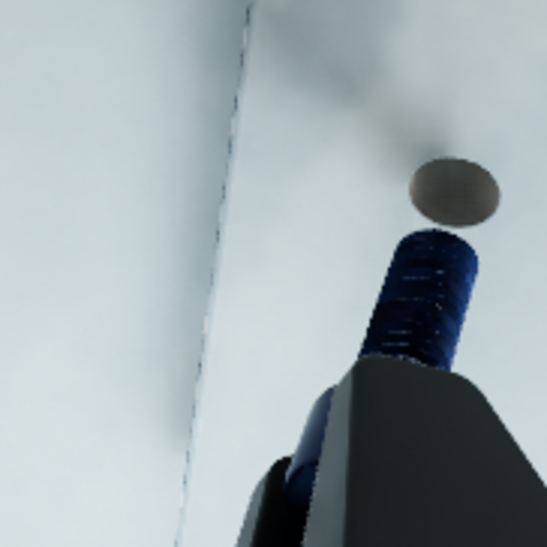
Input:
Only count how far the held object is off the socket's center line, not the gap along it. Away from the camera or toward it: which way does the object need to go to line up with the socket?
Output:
toward
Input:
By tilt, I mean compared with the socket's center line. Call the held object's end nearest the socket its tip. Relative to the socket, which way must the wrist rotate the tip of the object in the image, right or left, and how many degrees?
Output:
Left, 6 degrees
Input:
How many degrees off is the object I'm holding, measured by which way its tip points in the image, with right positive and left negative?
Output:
6°
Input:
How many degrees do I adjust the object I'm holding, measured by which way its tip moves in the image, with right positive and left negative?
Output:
-6°
